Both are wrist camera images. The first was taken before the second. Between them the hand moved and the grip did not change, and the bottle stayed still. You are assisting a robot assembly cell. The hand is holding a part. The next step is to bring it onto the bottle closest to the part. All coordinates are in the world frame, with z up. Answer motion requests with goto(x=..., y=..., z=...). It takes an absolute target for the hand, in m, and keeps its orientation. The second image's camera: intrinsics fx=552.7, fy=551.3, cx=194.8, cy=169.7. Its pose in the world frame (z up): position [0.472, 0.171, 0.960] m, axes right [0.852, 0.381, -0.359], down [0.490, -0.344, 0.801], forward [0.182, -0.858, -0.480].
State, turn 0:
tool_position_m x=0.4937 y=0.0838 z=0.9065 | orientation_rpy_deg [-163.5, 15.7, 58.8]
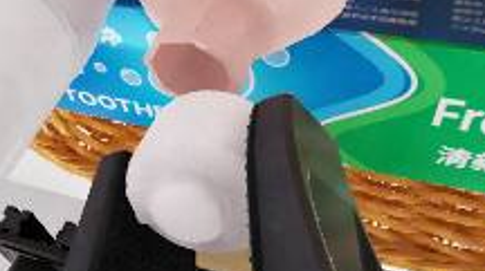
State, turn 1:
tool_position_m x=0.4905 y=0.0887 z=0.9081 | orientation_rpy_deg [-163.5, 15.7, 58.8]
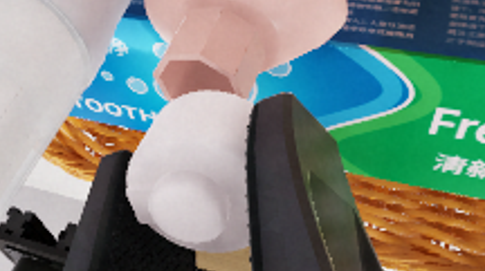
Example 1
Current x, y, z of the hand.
x=0.4905 y=0.0887 z=0.9081
